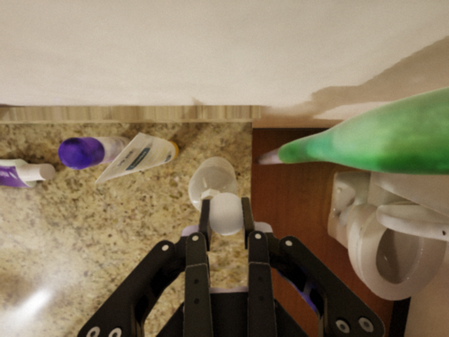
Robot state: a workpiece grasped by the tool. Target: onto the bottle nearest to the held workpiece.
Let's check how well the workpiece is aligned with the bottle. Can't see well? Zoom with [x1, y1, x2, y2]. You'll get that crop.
[180, 140, 290, 250]
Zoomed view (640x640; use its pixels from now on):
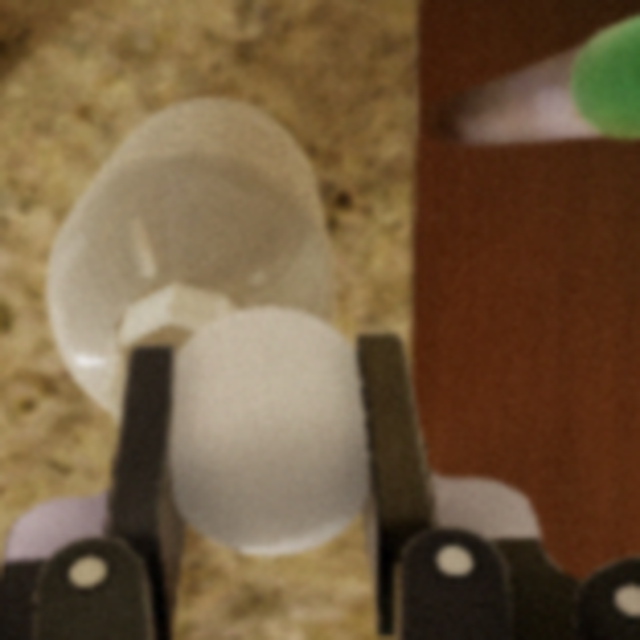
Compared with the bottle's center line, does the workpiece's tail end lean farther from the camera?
yes
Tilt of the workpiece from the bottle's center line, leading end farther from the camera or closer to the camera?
closer
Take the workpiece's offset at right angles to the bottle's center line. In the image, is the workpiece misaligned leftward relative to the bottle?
No
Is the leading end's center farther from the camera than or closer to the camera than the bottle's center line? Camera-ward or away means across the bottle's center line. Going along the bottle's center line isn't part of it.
closer
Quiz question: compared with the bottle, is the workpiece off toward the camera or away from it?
Toward it
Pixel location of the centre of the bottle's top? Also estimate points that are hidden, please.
[175, 386]
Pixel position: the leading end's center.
[267, 386]
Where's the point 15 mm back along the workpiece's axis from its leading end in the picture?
[269, 454]
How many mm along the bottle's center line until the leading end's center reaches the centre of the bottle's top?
6 mm
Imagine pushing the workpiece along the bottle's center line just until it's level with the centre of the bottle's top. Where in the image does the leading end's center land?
[267, 371]
